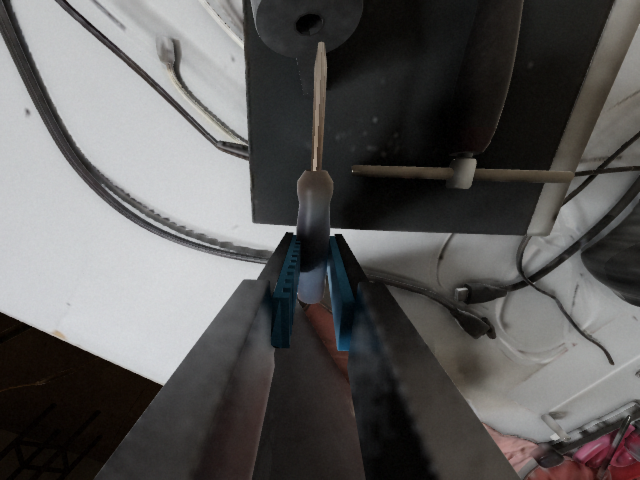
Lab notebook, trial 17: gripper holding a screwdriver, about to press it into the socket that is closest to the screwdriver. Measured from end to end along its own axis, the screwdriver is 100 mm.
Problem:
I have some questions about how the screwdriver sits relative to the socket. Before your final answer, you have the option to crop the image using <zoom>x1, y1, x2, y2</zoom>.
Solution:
<zoom>220, 0, 400, 180</zoom>
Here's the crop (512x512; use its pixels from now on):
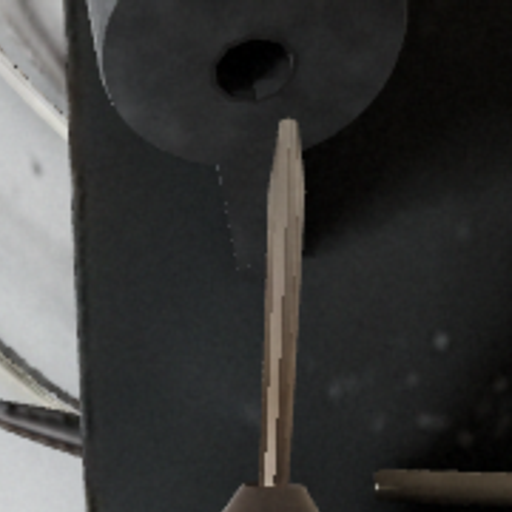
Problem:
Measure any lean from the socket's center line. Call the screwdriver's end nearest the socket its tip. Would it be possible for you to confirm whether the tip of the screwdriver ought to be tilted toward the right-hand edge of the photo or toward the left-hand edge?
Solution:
It ought to be tilted toward the left-hand edge.
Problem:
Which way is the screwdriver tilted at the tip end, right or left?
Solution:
Right
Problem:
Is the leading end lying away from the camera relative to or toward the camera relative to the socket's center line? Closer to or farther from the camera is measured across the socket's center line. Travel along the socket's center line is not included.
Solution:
away
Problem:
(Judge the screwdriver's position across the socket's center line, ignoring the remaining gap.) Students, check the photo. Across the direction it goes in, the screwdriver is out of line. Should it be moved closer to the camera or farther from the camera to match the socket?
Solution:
Closer
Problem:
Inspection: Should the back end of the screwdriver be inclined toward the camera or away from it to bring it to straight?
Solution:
The back end should be inclined 8.4° toward the camera.
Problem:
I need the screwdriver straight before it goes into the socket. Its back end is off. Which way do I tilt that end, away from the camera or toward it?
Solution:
Toward the camera.
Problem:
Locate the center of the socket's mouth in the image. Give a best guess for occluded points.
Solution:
[254, 71]
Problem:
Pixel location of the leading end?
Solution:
[289, 117]
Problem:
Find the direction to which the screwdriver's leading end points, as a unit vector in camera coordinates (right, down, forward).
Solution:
[0.05, -0.89, -0.45]
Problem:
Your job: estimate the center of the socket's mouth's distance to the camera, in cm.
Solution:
8.1 cm
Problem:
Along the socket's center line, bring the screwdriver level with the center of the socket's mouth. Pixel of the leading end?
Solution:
[285, 78]
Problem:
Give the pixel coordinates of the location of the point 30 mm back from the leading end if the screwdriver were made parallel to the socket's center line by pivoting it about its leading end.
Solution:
[320, 430]
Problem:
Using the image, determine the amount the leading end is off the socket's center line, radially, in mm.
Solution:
3.5 mm
